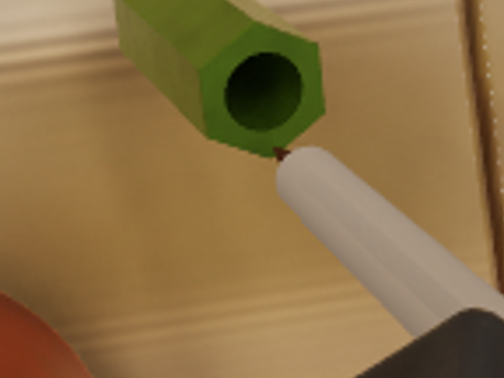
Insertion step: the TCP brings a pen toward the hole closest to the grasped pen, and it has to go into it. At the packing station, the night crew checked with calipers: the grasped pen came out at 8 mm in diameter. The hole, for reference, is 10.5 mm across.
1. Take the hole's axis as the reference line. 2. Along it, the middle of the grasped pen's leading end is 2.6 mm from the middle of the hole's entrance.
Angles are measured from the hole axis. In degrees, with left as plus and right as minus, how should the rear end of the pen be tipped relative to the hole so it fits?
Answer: -5°
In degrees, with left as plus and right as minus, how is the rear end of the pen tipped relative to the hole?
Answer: +5°
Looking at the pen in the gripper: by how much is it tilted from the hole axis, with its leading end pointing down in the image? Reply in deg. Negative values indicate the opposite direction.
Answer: 6
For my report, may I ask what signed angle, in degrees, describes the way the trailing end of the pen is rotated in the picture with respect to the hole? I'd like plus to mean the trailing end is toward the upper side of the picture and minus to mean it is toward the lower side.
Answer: +6°
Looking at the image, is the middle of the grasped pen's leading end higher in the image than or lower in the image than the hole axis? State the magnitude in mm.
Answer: 7 mm lower
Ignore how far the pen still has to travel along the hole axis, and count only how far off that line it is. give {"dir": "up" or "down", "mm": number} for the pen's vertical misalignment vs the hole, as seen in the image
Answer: {"dir": "down", "mm": 7}
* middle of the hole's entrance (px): (264, 92)
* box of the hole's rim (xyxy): [224, 52, 302, 131]
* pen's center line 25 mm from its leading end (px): (329, 198)
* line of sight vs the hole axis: 25°
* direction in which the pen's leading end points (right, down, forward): [-0.29, -0.25, 0.92]
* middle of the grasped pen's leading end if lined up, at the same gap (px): (271, 98)
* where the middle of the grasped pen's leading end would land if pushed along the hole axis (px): (268, 142)
